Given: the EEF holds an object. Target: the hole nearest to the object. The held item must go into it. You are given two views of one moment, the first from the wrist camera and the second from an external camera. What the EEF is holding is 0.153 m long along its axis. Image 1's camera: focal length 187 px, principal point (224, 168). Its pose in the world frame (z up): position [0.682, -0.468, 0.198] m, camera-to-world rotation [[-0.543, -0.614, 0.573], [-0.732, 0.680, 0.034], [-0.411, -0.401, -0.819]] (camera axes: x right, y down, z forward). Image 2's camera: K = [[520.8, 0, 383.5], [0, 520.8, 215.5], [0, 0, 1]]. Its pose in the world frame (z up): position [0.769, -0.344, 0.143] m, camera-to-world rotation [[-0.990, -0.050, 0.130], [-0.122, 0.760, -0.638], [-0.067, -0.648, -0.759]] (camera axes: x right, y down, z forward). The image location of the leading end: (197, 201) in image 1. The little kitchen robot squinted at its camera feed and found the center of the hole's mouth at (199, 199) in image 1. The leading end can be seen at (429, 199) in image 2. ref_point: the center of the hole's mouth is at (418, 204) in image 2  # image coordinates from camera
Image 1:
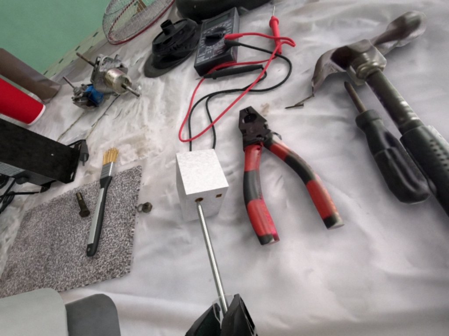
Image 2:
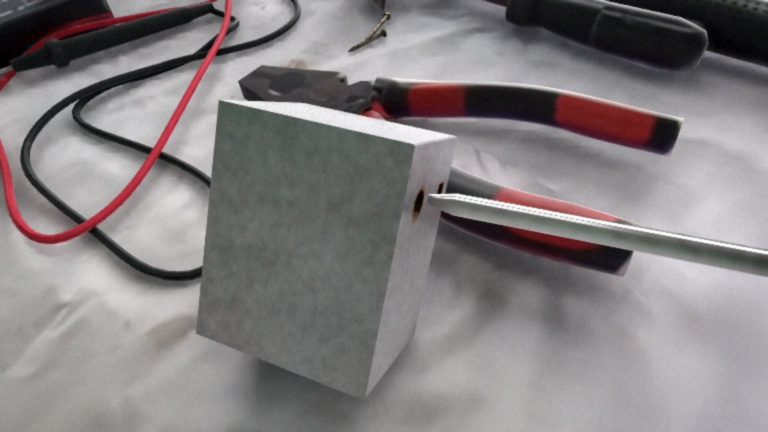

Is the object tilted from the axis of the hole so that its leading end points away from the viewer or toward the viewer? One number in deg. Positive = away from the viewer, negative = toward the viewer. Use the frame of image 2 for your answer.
3
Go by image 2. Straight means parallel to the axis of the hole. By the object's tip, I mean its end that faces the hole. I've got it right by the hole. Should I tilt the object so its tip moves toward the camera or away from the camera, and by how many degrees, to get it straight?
Tip toward the camera, 3°
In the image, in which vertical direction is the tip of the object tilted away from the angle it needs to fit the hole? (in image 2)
Down
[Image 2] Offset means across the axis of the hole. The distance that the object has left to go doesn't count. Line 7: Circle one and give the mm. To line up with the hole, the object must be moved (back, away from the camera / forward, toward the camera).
Back, away from the camera, 2.5 mm
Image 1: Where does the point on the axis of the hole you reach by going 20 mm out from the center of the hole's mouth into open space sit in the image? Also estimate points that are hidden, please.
(204, 219)
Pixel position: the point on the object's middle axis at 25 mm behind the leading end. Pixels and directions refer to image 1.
(204, 227)
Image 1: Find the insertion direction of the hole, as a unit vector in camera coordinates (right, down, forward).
[-0.32, -0.78, 0.54]
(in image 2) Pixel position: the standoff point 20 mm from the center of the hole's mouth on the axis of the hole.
(503, 226)
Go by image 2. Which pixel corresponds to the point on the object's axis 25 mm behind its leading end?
(542, 220)
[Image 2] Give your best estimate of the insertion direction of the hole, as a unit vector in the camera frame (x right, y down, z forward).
[-0.92, -0.25, 0.30]
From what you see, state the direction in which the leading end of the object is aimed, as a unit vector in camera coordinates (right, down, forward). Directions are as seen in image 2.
[-0.92, -0.19, 0.35]
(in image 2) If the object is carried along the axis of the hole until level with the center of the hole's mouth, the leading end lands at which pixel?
(417, 196)
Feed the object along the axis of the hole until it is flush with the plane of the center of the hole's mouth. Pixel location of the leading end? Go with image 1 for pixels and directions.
(197, 199)
